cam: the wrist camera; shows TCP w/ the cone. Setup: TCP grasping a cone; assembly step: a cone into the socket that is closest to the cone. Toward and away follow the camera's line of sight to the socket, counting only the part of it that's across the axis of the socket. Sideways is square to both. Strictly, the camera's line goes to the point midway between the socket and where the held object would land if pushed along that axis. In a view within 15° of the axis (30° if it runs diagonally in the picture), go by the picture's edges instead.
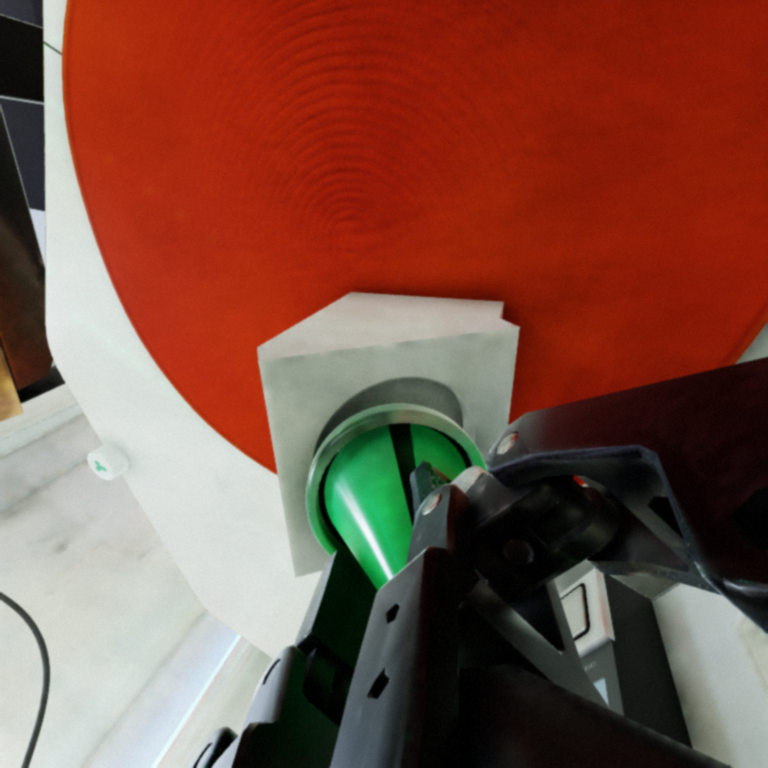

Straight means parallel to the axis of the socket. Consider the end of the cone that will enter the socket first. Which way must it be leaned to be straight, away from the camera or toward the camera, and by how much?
Toward the camera, 15°
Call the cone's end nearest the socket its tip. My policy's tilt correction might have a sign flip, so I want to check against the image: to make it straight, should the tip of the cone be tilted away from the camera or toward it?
The tip should be tilted toward the camera.
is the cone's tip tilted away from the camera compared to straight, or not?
yes
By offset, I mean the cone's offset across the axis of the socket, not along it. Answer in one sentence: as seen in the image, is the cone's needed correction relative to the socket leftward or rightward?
Its needed correction is rightward.
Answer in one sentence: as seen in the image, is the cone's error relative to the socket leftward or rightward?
Its error is leftward.
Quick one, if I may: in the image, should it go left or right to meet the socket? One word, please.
right
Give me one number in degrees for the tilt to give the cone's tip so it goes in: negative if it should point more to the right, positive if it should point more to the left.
+6°
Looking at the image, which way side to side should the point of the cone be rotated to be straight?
Left
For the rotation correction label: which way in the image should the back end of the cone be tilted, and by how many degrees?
Right, 6°
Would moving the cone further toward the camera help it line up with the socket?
Yes
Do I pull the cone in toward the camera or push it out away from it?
Pull it in toward the camera, 5.2 mm.
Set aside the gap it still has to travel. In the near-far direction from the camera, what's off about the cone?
It's too far from the camera.
